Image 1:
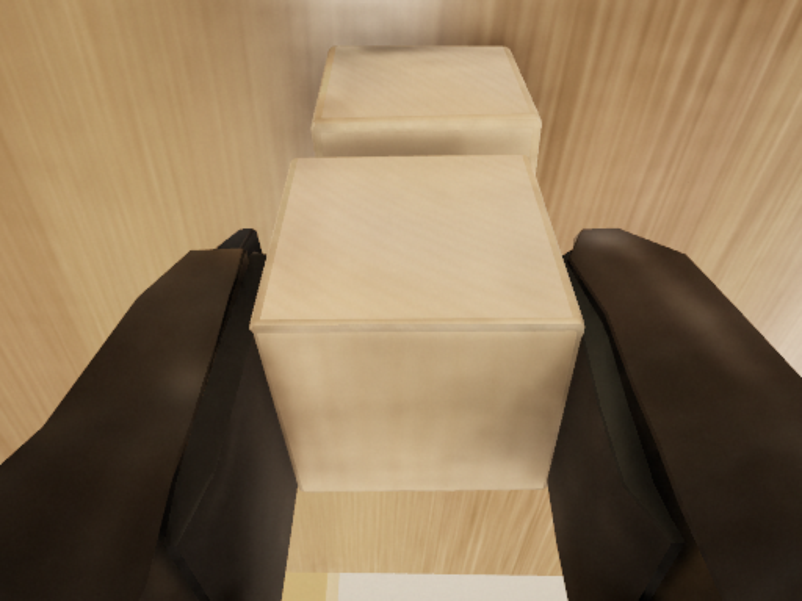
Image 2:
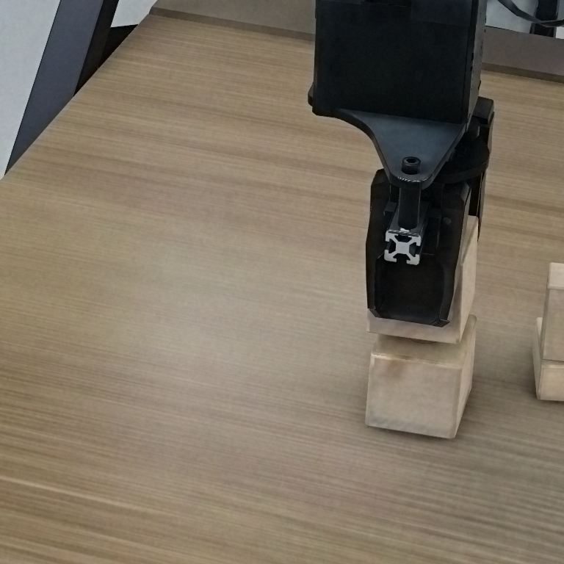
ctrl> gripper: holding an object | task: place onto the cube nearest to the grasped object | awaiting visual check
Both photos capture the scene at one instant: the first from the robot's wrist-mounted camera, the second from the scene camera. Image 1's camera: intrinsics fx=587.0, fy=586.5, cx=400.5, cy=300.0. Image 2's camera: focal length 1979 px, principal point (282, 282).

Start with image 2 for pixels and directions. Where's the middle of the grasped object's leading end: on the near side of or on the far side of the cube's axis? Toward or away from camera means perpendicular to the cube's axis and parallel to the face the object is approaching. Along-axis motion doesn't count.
Far side
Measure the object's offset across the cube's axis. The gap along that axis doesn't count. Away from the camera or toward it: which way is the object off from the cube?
away
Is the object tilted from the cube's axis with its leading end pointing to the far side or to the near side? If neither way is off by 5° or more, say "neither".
neither
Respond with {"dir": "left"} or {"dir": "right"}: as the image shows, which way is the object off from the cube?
{"dir": "left"}
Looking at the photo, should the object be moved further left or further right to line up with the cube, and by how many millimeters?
Further right, 1.7 mm
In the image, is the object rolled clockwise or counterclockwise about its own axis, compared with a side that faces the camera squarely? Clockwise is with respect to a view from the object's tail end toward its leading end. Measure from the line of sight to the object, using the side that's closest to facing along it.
Clockwise
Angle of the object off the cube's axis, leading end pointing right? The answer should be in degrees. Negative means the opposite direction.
0
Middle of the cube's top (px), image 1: (427, 214)
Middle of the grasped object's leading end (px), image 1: (414, 248)
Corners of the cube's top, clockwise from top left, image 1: (307, 123), (547, 115), (523, 287), (332, 292)
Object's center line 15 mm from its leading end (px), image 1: (416, 321)
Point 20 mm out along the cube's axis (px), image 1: (434, 304)
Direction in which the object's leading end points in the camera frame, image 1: [0.01, -0.67, 0.74]
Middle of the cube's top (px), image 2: (424, 332)
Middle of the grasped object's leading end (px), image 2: (421, 313)
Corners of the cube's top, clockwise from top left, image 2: (388, 299), (477, 313), (462, 367), (369, 353)
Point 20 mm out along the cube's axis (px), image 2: (429, 280)
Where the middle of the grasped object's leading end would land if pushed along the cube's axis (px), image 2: (419, 328)
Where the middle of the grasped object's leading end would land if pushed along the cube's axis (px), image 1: (413, 225)
